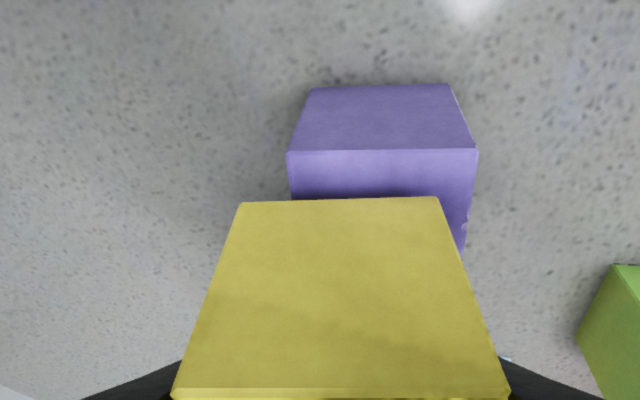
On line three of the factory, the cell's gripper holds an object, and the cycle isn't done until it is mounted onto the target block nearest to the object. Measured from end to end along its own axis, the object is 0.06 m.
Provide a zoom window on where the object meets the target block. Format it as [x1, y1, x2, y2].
[100, 10, 490, 400]
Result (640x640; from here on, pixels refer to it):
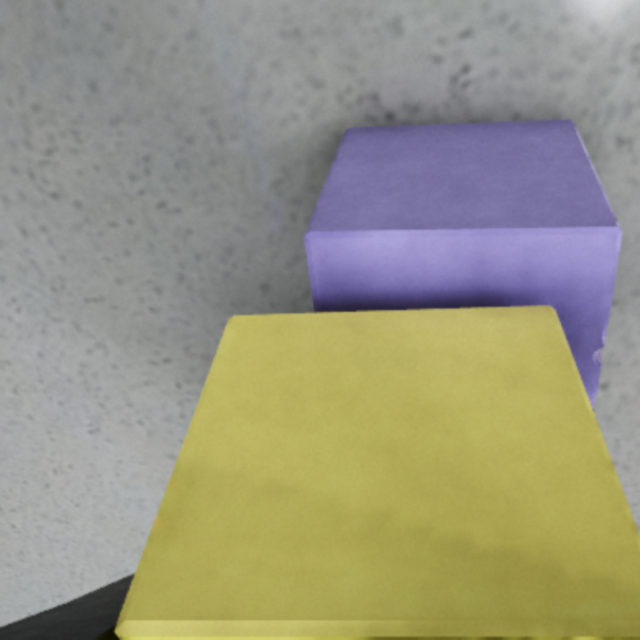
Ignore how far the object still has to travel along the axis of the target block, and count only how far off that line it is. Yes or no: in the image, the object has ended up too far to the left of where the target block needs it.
Yes
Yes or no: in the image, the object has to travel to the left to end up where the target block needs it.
No
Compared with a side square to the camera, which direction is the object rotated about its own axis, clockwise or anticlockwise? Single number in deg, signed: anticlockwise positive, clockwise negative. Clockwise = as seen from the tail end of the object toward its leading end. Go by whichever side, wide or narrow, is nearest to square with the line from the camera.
+1.8
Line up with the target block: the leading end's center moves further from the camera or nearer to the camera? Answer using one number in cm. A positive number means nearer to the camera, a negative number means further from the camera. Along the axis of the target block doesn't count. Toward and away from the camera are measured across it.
+1.4
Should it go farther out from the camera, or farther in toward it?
Farther in toward the camera, 14 mm.
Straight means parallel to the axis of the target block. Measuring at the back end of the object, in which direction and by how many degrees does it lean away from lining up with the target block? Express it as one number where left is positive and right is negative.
-4.3°
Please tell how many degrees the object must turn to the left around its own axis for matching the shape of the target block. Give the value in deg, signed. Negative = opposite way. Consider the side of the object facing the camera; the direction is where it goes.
+0.6
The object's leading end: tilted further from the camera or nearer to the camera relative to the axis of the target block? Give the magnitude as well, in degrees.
1.3 degrees further
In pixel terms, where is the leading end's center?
(394, 425)
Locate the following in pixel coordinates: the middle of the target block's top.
(457, 345)
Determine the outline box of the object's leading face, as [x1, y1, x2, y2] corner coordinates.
[228, 302, 554, 520]
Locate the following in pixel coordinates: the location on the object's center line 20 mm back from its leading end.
(395, 505)
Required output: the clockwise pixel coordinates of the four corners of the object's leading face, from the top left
(228, 312), (554, 302), (530, 518), (270, 520)
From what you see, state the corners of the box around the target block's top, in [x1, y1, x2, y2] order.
[301, 227, 625, 441]
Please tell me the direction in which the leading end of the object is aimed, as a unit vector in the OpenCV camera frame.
[0.04, -0.54, 0.84]
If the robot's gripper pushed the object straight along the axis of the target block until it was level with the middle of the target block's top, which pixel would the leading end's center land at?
(397, 395)
